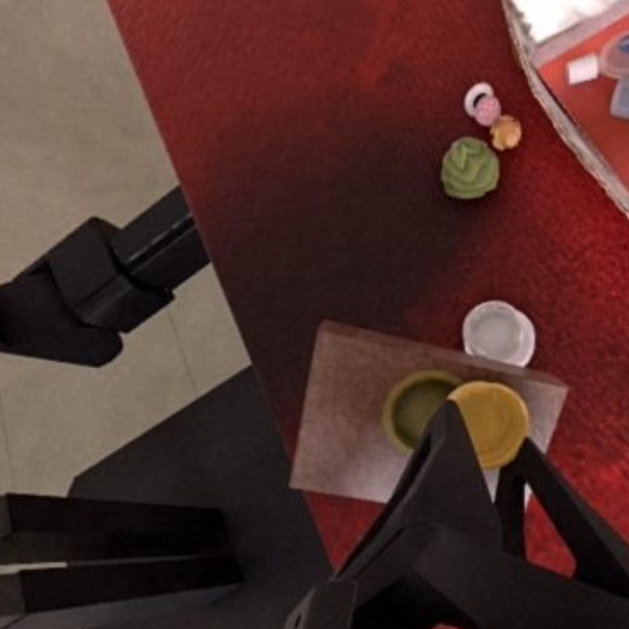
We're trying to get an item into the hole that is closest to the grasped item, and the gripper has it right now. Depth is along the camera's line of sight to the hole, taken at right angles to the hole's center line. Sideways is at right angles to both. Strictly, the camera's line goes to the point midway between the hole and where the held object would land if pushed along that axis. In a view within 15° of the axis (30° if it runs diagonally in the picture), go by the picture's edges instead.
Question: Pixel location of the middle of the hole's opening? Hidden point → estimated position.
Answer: [430, 416]

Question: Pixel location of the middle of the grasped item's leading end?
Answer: [476, 420]

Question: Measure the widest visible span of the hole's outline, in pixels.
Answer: 80

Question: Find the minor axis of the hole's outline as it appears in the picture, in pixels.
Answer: 74

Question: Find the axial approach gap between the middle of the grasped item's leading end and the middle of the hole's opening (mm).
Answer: 12.9

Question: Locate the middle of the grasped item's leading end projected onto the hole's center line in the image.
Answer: [433, 428]

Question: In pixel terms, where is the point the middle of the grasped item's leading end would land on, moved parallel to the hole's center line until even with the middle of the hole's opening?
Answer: [470, 408]

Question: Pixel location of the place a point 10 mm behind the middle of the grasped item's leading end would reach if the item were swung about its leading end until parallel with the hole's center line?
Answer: [481, 429]

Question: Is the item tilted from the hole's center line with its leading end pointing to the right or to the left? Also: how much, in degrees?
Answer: 9.8° left

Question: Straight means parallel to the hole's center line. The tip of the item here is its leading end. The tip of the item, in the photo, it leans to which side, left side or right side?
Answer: left
